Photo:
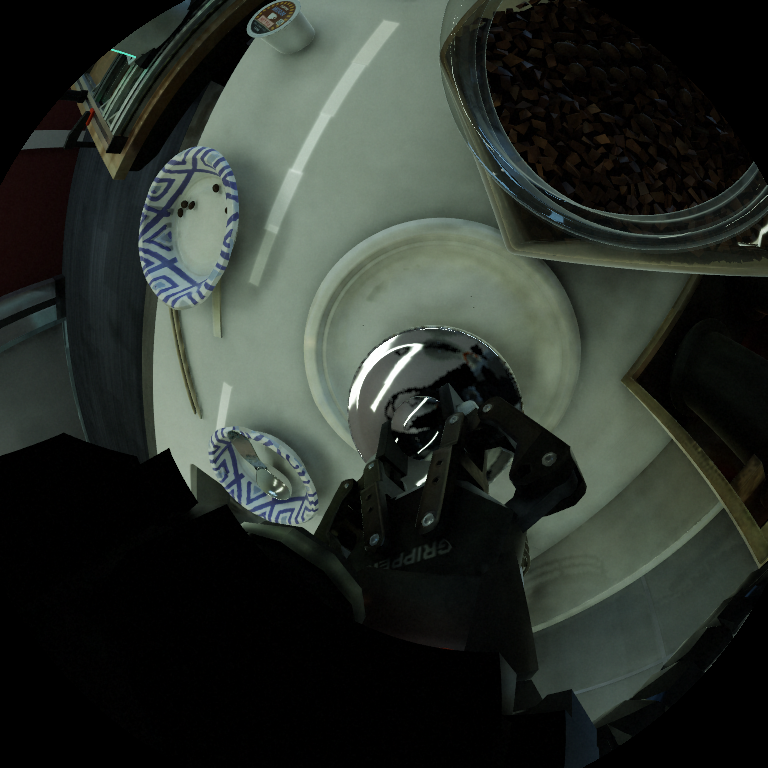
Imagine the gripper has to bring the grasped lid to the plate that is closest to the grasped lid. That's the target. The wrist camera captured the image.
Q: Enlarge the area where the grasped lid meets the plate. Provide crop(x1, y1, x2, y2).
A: crop(230, 230, 670, 670)
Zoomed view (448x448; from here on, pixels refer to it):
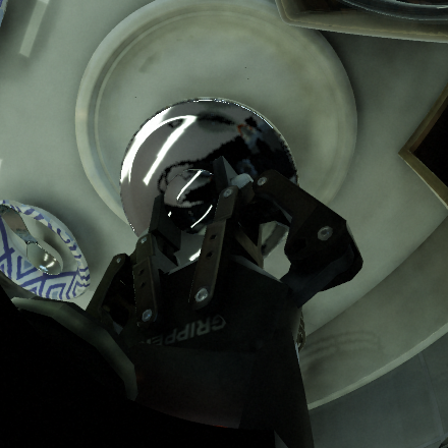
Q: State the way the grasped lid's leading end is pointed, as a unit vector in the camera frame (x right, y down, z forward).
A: [0.34, -0.15, 0.93]
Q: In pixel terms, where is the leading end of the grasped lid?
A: (207, 187)
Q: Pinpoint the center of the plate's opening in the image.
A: (214, 144)
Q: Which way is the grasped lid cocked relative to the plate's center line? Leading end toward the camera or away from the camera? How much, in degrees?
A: 16° away
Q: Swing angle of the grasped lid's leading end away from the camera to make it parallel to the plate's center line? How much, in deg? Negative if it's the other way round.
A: -16
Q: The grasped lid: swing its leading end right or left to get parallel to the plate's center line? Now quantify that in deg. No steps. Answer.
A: 9° left
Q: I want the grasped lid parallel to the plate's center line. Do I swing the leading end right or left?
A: Left
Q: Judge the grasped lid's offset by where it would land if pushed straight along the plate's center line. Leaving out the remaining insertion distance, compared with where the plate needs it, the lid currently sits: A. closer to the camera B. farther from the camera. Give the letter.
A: B
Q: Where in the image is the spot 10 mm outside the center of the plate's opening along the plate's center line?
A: (214, 149)
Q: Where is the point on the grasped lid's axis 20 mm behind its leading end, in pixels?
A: (202, 195)
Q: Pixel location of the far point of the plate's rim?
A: (203, 246)
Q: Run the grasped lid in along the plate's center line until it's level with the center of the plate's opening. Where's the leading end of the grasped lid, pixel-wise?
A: (209, 174)
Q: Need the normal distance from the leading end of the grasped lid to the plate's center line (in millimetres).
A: 25.9
